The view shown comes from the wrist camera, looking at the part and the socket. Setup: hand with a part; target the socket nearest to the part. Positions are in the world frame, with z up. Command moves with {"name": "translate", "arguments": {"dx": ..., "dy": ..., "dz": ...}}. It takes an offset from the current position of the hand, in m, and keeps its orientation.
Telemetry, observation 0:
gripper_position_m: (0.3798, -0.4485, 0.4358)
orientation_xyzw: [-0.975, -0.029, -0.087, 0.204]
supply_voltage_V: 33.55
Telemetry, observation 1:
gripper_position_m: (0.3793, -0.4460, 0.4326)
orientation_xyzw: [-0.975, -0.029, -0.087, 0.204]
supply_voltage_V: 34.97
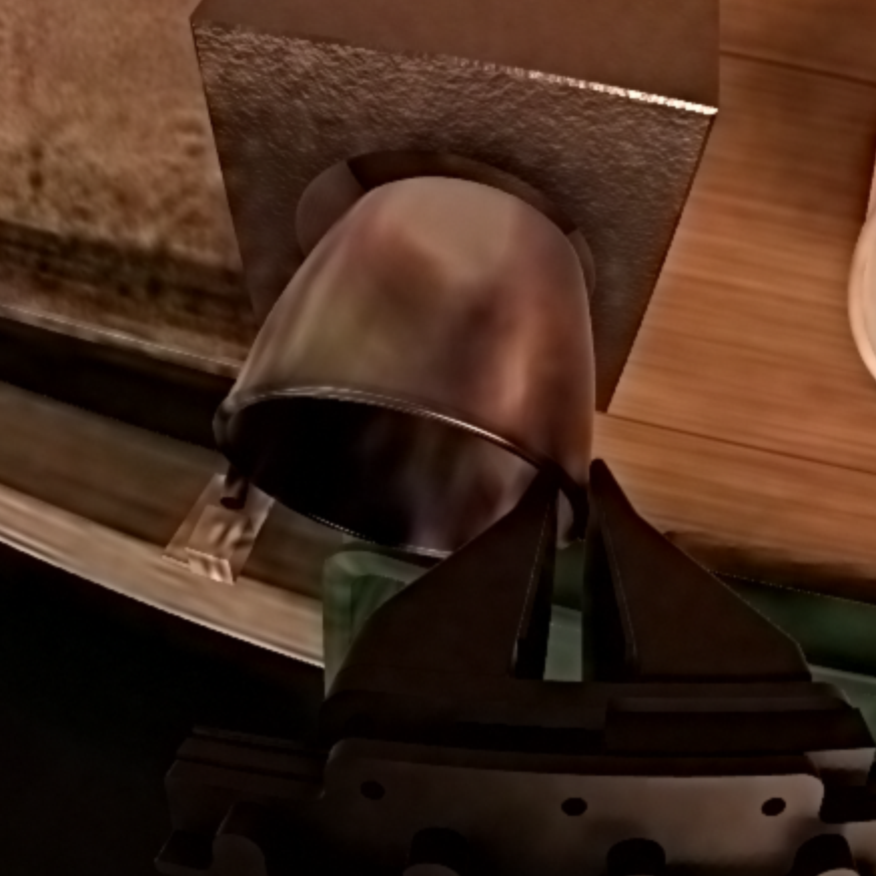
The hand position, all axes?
(0.3793, -0.4460, 0.4326)
